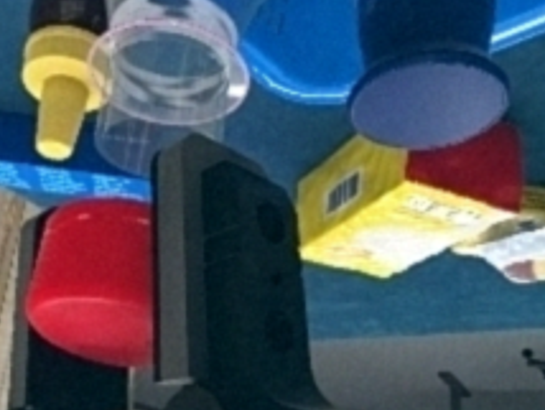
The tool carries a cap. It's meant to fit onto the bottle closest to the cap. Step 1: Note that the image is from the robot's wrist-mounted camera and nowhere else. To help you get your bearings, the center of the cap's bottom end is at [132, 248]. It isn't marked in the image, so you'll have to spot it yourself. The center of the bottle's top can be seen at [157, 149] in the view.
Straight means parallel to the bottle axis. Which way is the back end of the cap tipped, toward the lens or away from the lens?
Toward the lens
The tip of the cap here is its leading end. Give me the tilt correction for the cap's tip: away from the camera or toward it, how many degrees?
Toward the camera, 8°
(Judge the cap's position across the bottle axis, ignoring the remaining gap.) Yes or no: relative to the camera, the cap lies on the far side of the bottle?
No
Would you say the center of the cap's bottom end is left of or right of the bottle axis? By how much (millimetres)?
left, 1.8 mm
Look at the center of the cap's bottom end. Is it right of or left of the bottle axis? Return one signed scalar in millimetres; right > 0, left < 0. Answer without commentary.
-1.8
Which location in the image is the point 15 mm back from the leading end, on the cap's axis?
[115, 326]
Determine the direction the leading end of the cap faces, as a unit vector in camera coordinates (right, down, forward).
[0.16, -0.87, 0.47]
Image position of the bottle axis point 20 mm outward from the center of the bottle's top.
[144, 243]
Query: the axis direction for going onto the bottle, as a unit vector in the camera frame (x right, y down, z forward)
[0.12, -0.94, 0.33]
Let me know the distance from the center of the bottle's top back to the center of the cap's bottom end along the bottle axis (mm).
23.8 mm
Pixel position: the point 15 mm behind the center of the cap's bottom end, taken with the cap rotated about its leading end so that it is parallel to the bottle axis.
[120, 330]
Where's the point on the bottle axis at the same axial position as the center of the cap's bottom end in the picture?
[141, 262]
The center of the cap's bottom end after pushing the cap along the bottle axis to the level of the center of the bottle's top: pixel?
[150, 130]
